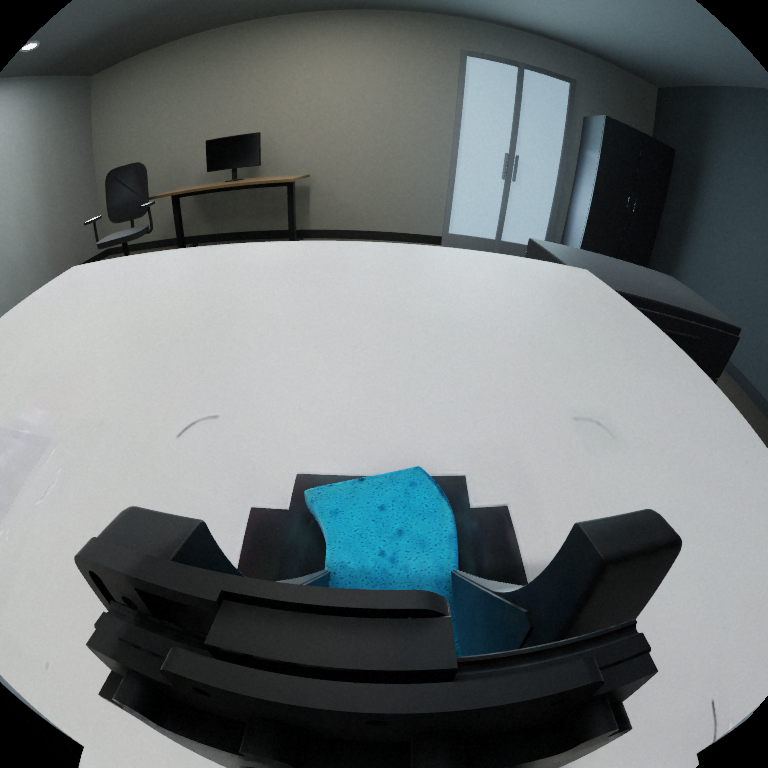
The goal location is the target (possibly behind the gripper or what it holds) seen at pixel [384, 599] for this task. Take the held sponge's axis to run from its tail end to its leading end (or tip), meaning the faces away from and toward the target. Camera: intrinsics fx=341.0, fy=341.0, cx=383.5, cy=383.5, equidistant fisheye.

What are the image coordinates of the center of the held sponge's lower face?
x=388, y=582

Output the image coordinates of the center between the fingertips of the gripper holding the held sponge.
x=390, y=578

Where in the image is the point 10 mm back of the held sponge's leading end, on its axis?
x=390, y=576

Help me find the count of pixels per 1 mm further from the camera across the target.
1.9

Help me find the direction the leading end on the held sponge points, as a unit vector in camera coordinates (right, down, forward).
[-0.07, 0.79, 0.61]

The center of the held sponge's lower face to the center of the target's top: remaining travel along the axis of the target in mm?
2.1 mm

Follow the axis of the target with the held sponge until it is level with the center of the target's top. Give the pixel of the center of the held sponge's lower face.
x=388, y=583

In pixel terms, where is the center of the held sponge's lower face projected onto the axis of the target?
x=385, y=598

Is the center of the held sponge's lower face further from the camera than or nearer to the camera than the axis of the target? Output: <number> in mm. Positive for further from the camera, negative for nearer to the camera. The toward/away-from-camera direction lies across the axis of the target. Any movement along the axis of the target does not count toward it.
+8.5

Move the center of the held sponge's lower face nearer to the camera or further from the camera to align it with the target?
Nearer
